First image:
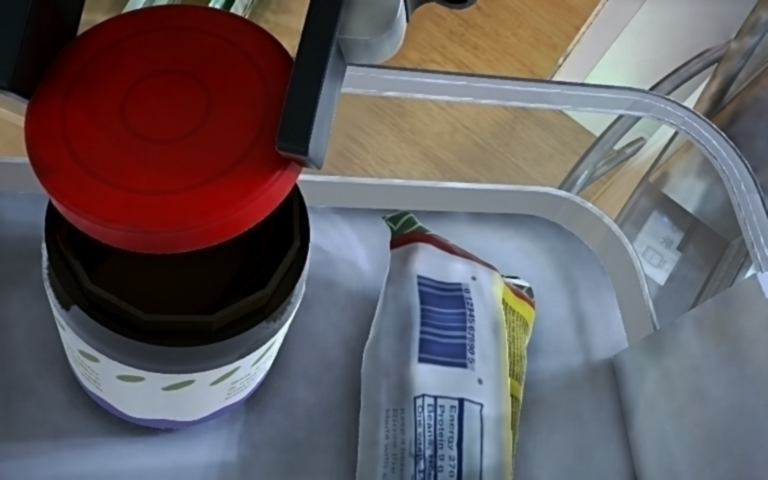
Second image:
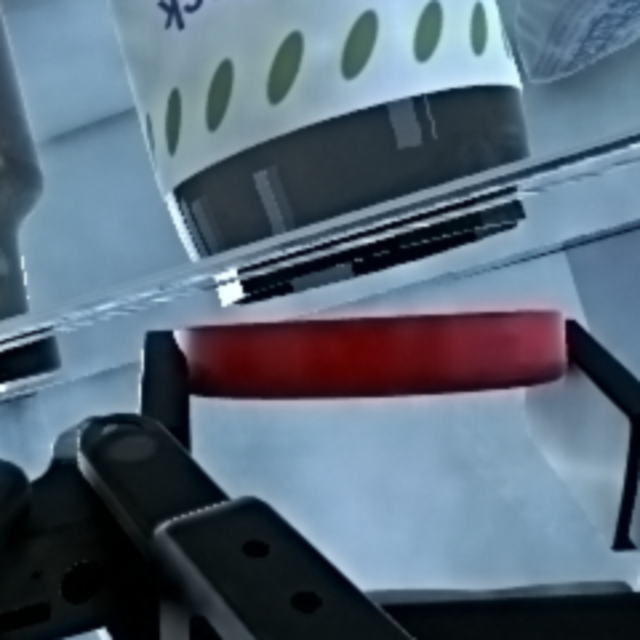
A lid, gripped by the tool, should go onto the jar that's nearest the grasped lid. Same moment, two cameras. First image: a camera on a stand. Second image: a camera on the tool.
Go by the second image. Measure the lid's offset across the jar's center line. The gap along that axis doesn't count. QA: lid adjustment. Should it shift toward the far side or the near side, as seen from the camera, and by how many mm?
Far side, 16 mm
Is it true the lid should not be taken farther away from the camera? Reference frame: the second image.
No
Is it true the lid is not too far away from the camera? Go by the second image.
Yes
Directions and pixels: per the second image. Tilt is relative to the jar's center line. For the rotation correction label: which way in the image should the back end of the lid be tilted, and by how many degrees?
Right, 12°
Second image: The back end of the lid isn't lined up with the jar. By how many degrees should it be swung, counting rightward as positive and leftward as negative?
+12°
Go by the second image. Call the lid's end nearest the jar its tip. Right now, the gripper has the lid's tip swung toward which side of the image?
Right
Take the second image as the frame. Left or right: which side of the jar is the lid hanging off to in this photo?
left
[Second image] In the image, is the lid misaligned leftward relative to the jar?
Yes
